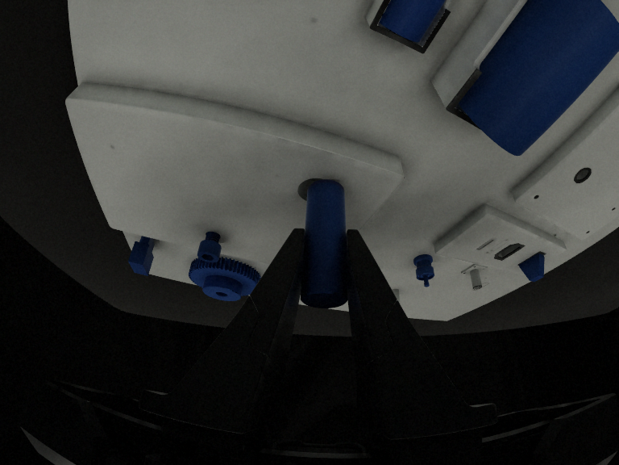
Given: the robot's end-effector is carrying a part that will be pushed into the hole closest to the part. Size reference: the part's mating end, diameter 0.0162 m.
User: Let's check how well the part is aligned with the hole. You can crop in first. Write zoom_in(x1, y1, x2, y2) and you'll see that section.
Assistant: zoom_in(220, 80, 440, 300)
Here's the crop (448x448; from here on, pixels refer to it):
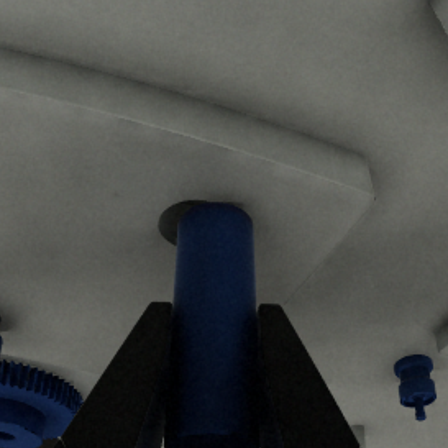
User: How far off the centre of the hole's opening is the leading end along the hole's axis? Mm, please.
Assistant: 1.7 mm
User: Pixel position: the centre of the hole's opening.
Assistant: x=197, y=226
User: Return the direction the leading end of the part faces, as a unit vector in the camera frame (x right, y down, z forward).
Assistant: [0.04, -0.83, 0.55]
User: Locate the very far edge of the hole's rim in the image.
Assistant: x=196, y=250
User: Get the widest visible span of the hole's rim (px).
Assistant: 77
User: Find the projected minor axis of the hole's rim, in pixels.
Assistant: 49
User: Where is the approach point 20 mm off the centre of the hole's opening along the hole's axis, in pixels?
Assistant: x=193, y=303
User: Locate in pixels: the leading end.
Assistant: x=215, y=226
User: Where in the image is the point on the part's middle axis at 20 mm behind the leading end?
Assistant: x=214, y=304
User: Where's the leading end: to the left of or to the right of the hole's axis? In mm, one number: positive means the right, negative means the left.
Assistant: 4.0
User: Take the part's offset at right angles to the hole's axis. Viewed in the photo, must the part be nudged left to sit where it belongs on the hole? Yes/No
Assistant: Yes
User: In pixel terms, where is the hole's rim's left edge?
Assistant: x=158, y=225
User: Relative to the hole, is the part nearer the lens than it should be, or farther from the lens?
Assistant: Nearer
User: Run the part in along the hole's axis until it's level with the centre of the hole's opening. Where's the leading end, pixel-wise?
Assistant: x=215, y=220
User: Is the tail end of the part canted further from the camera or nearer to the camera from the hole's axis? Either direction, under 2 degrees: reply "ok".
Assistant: ok
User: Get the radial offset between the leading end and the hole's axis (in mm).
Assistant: 4.6
